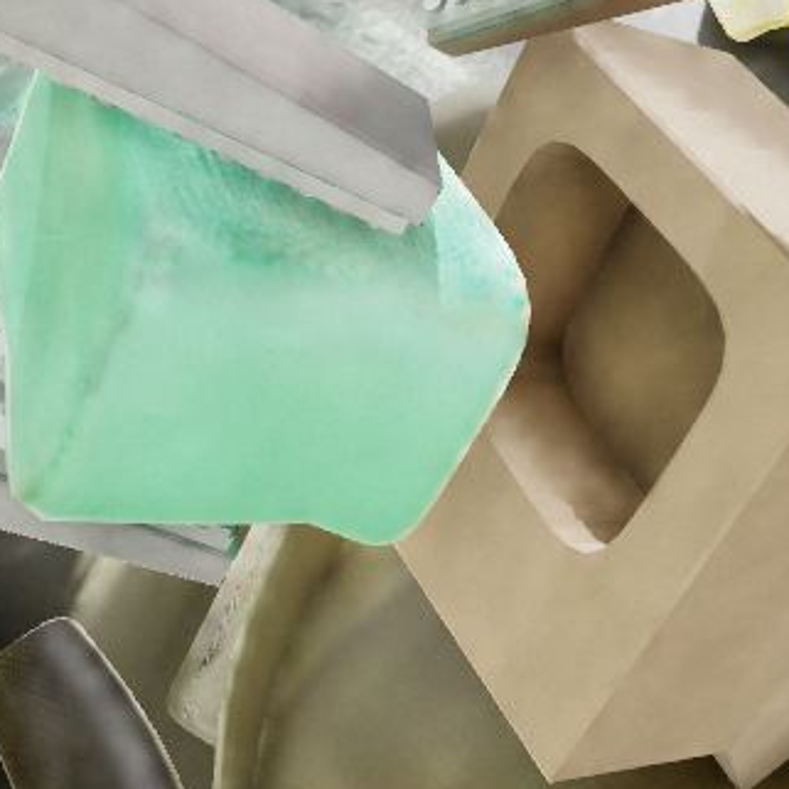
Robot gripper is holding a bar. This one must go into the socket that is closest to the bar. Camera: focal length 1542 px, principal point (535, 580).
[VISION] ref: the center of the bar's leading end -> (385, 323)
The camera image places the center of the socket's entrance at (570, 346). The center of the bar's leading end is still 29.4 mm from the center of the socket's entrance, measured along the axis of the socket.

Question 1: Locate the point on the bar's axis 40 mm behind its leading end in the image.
(71, 263)
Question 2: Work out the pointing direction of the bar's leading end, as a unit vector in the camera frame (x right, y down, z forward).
[0.75, 0.04, 0.66]
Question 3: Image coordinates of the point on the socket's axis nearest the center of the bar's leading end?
(392, 331)
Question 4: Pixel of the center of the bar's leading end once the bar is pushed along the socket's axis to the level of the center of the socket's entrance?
(563, 338)
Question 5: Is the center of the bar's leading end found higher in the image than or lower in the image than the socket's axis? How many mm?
Higher, 0.9 mm
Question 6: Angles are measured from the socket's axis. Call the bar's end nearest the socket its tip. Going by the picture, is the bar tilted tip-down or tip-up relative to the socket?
tip-down
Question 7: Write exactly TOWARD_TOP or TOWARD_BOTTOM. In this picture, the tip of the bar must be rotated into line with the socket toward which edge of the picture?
TOWARD_TOP
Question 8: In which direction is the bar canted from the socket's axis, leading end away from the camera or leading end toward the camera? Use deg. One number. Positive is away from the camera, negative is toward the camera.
-1
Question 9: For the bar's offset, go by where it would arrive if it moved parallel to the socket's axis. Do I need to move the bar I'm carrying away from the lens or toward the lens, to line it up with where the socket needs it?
I need to move it toward the lens.
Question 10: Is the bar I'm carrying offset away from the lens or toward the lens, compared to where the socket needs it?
It's offset away from the lens.
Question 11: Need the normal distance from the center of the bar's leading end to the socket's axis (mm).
1.7 mm
